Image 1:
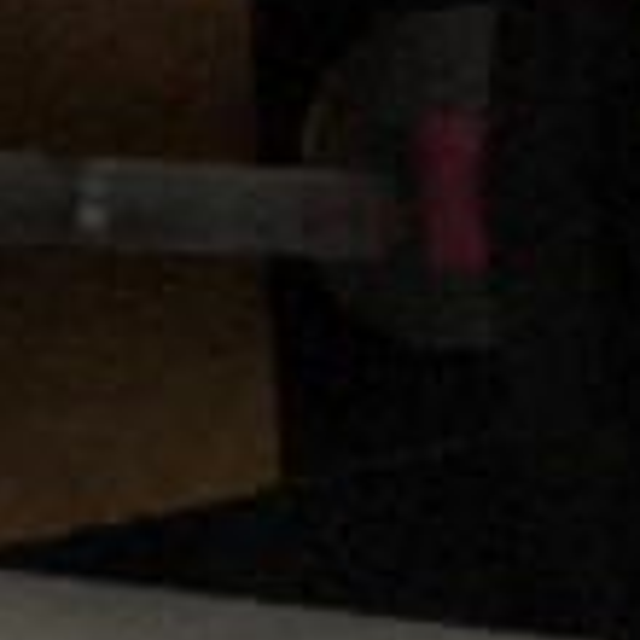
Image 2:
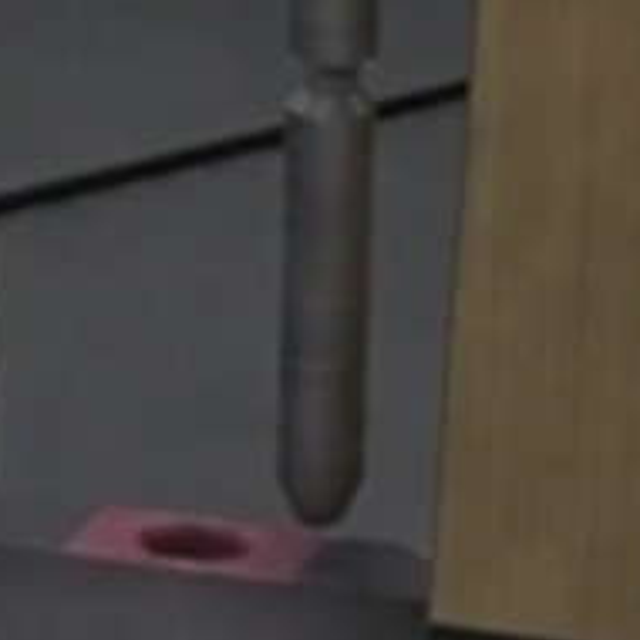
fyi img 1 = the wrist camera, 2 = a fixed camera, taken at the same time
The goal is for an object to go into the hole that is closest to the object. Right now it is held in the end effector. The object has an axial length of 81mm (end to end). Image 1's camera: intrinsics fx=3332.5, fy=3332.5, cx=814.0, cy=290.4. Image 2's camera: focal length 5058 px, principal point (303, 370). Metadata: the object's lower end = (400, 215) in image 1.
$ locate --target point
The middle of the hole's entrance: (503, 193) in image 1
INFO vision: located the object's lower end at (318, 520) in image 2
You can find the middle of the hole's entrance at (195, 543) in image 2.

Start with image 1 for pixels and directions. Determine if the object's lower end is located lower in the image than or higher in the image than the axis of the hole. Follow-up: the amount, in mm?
lower, 0.6 mm

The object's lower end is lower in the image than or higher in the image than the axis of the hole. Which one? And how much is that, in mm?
lower, 0.6 mm

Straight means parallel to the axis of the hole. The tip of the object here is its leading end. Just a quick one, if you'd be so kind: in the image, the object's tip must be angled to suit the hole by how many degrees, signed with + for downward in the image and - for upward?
-7°

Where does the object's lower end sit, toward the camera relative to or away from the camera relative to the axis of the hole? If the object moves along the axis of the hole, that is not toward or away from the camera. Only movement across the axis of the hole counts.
away

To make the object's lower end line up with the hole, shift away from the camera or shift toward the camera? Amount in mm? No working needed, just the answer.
toward, 8.4 mm

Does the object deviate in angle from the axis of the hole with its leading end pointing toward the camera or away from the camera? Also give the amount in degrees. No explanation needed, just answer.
away, 1 degree

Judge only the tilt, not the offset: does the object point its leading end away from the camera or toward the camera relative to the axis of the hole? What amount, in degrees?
away, 1 degree
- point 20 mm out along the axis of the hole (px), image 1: (301, 221)
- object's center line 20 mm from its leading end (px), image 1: (196, 207)
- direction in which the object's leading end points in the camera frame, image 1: [0.61, 0.01, 0.79]
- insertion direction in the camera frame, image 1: [0.62, -0.12, 0.78]
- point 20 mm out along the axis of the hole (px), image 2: (212, 263)
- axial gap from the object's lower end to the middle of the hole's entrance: 2.4 mm
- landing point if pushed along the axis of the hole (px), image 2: (316, 553)
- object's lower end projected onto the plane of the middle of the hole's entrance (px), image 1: (423, 212)

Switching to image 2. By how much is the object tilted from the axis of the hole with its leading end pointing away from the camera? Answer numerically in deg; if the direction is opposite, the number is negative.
7

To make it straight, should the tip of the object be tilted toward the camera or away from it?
The tip should be tilted 7° toward the camera.
